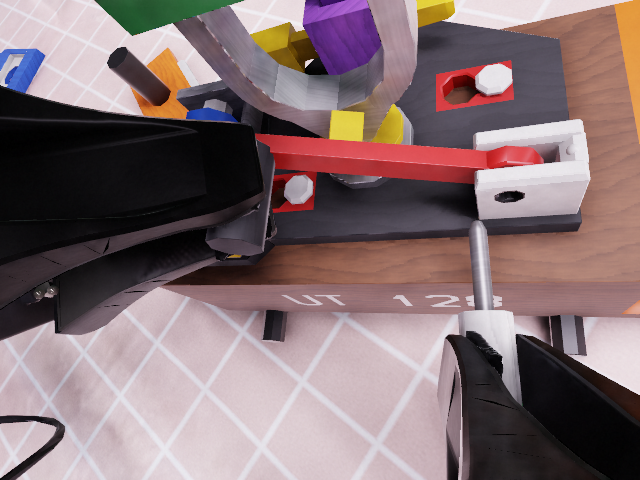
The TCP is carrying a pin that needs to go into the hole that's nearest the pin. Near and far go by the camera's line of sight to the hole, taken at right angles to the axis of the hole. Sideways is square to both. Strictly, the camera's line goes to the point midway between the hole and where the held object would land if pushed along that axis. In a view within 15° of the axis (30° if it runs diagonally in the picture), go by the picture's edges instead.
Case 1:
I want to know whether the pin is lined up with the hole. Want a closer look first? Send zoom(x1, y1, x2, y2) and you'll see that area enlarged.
zoom(400, 150, 560, 310)
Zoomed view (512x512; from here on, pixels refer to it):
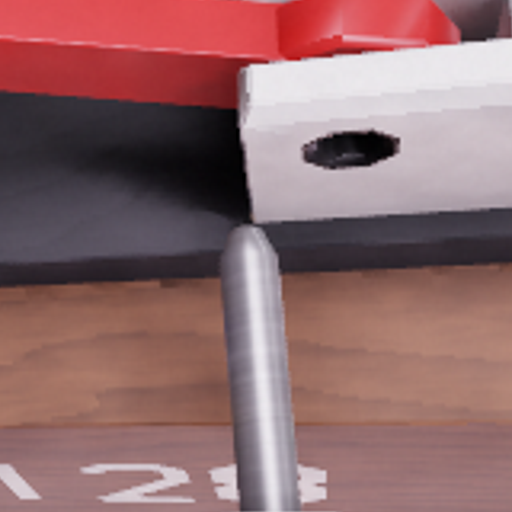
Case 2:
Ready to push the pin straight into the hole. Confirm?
No. Tilt the pin's rear end 2° left and 5° to the near side, pivoting on its leading end. Shift the pin 0.90 cm right. Then guide it straight in.
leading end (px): (245, 228)
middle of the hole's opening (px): (349, 149)
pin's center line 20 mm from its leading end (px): (264, 448)
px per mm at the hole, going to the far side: 4.7
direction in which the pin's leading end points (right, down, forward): [0.02, -0.96, 0.27]
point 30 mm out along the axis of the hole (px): (370, 479)
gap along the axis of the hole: 0.72 cm
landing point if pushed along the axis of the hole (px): (242, 156)
